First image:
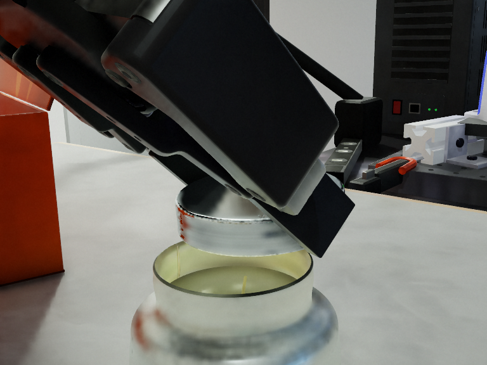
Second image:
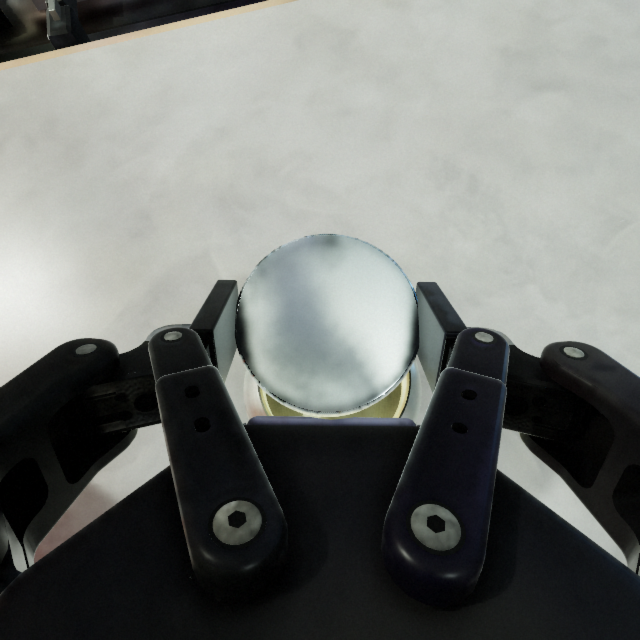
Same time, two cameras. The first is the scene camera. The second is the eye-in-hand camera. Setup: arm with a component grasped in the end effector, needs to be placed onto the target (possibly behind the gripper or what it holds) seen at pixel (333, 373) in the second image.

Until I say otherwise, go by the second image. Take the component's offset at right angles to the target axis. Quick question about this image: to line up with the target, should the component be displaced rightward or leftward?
It should be displaced rightward.
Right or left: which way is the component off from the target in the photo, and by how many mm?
Left, 2.6 mm
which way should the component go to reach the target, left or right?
right
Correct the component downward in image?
Yes
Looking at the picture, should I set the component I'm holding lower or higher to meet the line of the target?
lower
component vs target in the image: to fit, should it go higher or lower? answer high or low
low
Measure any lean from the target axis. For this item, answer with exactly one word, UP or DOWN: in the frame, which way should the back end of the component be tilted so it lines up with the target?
UP
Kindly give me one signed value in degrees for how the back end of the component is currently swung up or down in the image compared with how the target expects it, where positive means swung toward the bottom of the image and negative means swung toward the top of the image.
+4°
